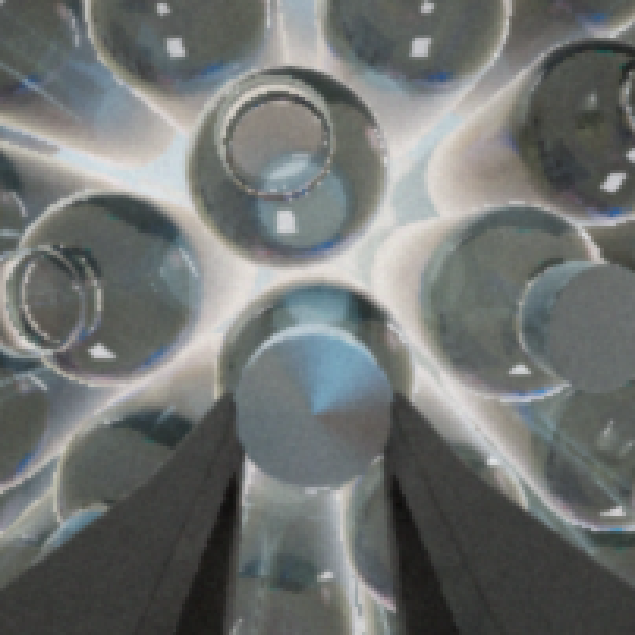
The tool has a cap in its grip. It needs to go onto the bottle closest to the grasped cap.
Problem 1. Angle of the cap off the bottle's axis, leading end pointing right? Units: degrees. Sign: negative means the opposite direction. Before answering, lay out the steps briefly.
Leading end at (313, 393)
10 mm back along its center line: (313, 405)
If it were straight, that would be at (312, 406)
The difference has a component of 0.6 px right
At about 5.5 px/mm, that's 0.6 / 5.5 = 0.1 mm
Its tail end leans asin(0.1 / 10) = 1° that way, so its leading end points left
=> -1
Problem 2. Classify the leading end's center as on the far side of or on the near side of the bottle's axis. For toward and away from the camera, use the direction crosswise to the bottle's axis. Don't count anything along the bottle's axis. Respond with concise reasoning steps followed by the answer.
Leading end at (313, 393), bottle at (313, 441)
Gap along the axis ≈ 4.6 mm
Pushed straight on, it lands at (313, 388)
Its miss has a component of 53.5 px to the near side
Scale that way ≈ 4.58 px/mm
Offset = 53.5 / 4.58 = 11.7 mm
=> near side
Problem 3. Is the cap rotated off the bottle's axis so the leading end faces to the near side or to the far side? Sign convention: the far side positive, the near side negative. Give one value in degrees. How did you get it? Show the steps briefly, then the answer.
If it were straight, the cap would be seen about 14° from end-on
It's seen about 13° from end-on
Its tail end leans 14 - 13 = 1° to the near side, so its leading end points to the far side
=> 1
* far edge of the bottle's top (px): (312, 494)
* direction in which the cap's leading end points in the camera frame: [-0.01, 0.01, 1.00]
